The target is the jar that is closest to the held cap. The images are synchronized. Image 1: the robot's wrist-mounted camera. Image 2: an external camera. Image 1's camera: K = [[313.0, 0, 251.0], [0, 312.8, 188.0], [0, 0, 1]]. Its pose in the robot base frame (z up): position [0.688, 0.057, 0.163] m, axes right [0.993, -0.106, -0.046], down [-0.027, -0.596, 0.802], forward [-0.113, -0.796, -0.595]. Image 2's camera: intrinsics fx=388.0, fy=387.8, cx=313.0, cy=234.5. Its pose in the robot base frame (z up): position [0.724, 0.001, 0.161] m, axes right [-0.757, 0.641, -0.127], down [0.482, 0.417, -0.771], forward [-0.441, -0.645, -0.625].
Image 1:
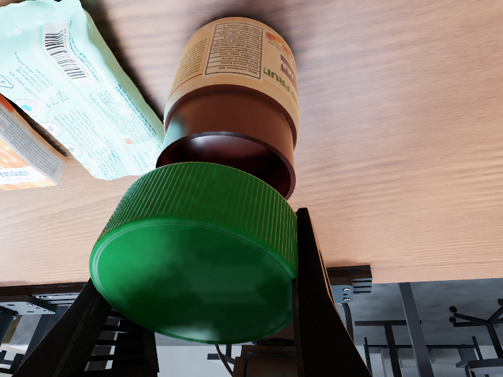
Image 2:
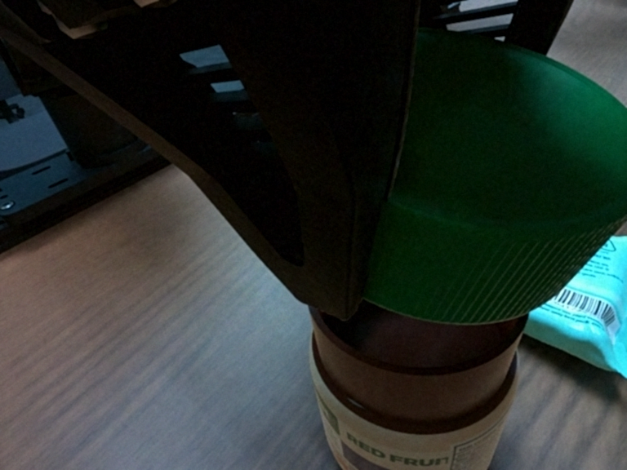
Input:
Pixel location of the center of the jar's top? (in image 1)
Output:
(226, 182)
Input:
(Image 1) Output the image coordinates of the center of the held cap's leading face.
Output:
(210, 236)
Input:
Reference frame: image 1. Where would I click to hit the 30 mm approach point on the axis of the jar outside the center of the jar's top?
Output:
(218, 247)
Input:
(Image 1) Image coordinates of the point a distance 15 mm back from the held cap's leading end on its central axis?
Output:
(201, 269)
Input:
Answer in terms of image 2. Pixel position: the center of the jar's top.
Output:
(410, 278)
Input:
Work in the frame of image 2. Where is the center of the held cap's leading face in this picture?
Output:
(425, 194)
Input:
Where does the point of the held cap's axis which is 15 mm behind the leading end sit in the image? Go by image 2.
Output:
(445, 141)
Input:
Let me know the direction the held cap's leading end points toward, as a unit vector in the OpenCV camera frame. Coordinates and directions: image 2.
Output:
[-0.06, 0.65, 0.76]
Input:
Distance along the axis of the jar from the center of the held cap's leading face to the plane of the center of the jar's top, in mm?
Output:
26 mm
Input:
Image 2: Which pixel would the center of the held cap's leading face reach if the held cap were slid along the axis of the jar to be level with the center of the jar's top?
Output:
(420, 272)
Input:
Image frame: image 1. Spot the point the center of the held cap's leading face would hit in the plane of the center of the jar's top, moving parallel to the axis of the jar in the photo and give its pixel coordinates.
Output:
(217, 182)
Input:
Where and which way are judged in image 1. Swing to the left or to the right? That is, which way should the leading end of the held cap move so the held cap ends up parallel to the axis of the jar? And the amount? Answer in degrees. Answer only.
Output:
5° left
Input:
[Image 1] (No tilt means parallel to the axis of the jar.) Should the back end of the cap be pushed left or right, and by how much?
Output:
Right, 5°
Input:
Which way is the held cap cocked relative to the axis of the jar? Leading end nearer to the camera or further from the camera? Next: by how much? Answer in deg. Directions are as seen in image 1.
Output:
14° further
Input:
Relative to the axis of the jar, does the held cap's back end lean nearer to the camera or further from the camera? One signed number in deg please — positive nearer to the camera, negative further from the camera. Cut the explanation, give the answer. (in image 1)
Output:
14
